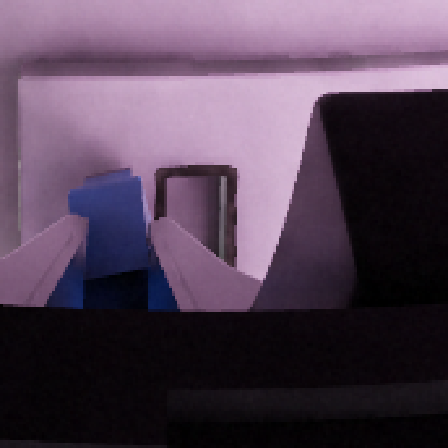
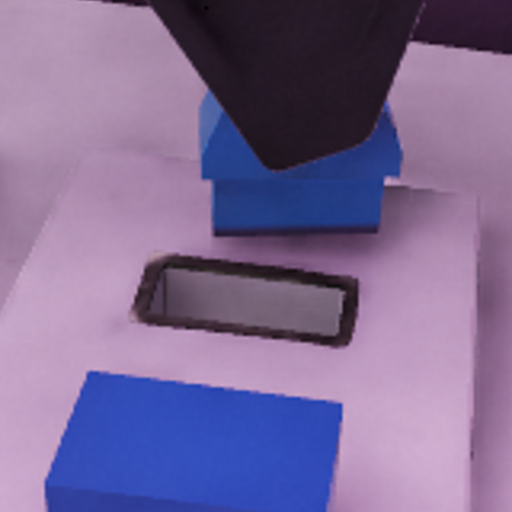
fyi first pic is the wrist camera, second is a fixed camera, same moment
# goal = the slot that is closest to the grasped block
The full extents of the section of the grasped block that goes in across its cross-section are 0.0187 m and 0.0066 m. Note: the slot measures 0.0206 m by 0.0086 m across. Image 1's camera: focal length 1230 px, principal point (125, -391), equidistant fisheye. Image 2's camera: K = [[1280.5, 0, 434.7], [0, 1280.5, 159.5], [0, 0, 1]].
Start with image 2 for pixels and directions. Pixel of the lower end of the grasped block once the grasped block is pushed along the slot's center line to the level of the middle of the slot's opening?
(292, 244)
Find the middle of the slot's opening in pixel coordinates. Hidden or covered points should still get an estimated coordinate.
(248, 298)
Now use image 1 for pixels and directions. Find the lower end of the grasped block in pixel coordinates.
(123, 231)
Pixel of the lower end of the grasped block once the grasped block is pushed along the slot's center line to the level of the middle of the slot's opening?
(123, 222)
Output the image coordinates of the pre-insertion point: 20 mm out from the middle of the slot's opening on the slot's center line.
(207, 297)
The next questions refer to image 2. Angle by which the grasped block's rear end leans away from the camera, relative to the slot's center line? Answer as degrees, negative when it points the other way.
1
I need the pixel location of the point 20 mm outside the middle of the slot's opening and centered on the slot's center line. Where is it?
(255, 148)
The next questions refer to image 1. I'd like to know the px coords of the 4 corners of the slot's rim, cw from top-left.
(165, 176), (226, 175), (224, 306), (164, 307)
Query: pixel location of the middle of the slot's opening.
(195, 242)
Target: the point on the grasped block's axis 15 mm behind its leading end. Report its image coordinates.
(123, 272)
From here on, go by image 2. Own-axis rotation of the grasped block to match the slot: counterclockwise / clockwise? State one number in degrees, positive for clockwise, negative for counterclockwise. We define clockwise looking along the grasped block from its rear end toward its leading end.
14
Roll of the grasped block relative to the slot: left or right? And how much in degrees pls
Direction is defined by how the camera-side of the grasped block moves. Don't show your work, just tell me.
Right, 14°
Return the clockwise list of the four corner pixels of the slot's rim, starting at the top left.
(163, 261), (346, 284), (337, 337), (144, 313)
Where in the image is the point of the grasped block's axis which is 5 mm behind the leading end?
(296, 182)
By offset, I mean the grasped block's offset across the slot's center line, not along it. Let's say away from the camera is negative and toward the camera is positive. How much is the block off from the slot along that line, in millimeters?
-10 mm
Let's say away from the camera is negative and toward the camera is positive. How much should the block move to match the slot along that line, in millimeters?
+10 mm
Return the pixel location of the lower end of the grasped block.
(294, 218)
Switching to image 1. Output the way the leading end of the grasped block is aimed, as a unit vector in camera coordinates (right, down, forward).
[0.00, 0.14, 0.99]
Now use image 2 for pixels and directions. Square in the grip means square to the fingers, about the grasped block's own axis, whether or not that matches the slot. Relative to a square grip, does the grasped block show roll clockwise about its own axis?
No
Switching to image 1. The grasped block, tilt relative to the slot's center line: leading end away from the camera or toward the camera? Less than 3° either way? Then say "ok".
ok
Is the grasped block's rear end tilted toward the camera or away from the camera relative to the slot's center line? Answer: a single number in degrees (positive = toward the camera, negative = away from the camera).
0
